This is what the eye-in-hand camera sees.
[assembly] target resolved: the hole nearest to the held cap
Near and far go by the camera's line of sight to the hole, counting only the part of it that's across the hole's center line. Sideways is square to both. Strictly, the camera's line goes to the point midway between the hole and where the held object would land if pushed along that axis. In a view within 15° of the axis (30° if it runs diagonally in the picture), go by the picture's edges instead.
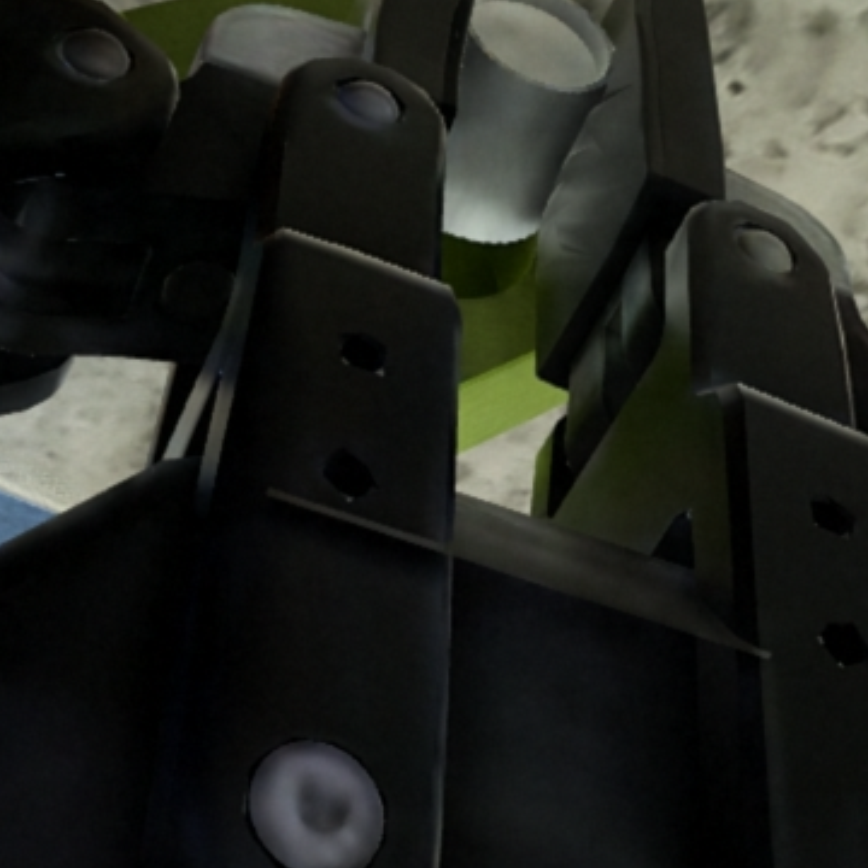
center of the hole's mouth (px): [441, 213]
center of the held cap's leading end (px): [460, 174]
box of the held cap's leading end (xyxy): [368, 105, 550, 246]
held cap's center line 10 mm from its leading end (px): [502, 97]
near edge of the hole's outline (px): [400, 283]
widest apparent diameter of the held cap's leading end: 196 px
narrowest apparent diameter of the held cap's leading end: 122 px
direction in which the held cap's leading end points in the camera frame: [-0.37, 0.70, 0.62]
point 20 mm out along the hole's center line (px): [516, 82]
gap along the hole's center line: 8.9 mm
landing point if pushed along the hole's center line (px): [428, 229]
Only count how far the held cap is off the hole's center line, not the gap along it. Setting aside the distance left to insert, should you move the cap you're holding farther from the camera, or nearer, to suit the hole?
Farther
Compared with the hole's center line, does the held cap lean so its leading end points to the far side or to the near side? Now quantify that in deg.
near side, 7°
